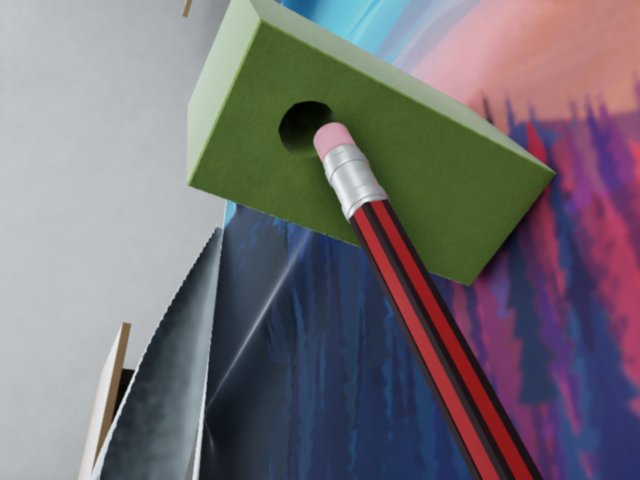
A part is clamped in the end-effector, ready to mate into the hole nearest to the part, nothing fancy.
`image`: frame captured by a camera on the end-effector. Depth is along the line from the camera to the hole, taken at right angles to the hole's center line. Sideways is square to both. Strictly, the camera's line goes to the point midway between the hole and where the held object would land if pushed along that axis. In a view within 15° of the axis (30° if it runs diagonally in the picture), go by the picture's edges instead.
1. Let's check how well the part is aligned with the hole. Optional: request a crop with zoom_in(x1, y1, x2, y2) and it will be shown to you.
zoom_in(200, 60, 420, 280)
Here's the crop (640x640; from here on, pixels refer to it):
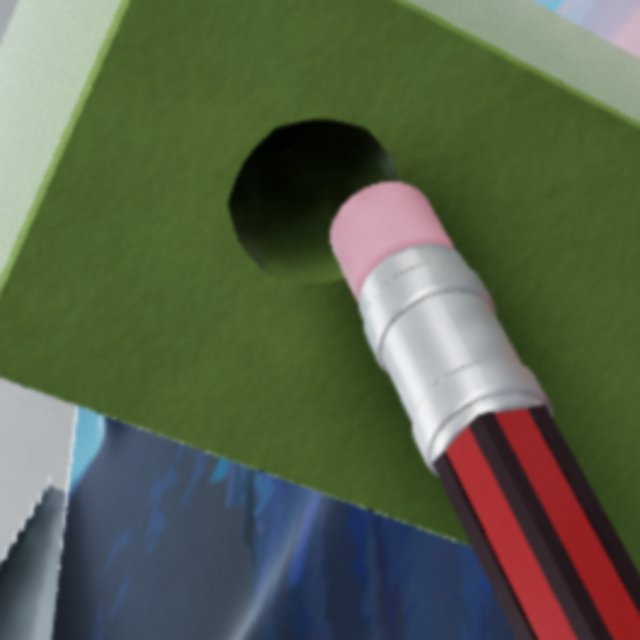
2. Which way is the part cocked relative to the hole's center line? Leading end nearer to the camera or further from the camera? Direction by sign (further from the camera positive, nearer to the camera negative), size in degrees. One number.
-19.1
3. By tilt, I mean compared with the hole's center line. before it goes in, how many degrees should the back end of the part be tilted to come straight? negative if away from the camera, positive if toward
+19.1°
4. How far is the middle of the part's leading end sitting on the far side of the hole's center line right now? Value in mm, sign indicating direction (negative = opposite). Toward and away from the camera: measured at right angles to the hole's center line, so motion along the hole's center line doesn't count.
2.7
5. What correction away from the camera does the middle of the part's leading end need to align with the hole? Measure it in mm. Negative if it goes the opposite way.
-2.7
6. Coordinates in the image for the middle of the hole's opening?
x=317, y=203
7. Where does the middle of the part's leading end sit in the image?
x=377, y=219
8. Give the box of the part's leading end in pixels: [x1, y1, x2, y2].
[326, 175, 426, 260]
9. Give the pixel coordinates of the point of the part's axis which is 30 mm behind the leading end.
x=550, y=554
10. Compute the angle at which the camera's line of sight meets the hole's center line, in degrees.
23.6 degrees
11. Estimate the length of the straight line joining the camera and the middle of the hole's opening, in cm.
10.6 cm
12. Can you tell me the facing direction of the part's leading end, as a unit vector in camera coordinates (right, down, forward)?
[-0.31, -0.74, 0.59]
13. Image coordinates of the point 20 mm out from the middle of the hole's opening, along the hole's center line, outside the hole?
x=382, y=331
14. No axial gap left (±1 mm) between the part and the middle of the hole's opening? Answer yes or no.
yes
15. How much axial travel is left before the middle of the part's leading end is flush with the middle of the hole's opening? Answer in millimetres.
1.0 mm
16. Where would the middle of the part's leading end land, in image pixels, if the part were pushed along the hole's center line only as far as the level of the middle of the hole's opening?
x=373, y=213
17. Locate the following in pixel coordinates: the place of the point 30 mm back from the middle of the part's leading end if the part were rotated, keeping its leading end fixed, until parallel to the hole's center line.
x=503, y=434
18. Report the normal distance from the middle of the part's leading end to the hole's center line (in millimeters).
4.1 mm
